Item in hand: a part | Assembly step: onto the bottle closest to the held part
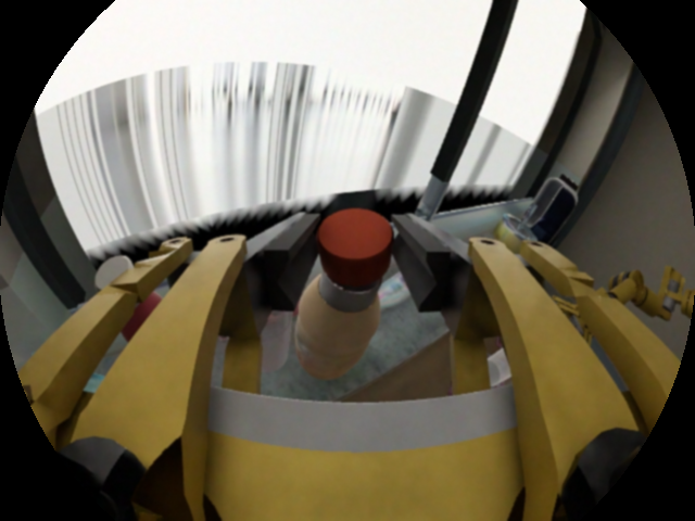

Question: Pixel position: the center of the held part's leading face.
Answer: (355, 256)
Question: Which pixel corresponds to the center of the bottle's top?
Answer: (353, 269)
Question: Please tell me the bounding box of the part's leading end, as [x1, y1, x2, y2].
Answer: [320, 232, 390, 285]
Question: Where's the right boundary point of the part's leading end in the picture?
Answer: (390, 263)
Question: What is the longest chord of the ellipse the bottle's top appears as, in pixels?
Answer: 62 px
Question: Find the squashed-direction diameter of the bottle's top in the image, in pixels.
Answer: 45 px
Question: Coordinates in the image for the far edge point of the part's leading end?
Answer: (362, 233)
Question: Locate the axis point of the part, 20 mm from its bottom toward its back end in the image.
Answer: (355, 230)
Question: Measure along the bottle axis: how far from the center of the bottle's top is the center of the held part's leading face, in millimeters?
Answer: 6.3 mm
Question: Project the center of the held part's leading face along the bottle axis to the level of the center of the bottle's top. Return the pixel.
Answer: (353, 264)
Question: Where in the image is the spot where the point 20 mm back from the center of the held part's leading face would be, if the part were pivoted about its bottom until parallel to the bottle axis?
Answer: (364, 229)
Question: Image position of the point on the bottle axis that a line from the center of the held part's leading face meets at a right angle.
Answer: (356, 262)
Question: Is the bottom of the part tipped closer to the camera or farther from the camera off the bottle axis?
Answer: farther
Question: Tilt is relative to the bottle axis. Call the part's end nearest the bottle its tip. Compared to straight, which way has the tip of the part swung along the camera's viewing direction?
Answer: Away from the camera
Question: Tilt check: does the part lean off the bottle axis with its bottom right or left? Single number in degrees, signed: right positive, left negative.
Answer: 12
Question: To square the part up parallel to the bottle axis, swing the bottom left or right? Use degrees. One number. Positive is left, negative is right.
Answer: 12
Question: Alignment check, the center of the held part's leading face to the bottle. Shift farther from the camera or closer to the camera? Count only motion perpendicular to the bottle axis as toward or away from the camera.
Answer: closer
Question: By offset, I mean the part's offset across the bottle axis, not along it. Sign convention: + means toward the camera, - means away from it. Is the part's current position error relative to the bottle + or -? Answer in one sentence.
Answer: The error is -.
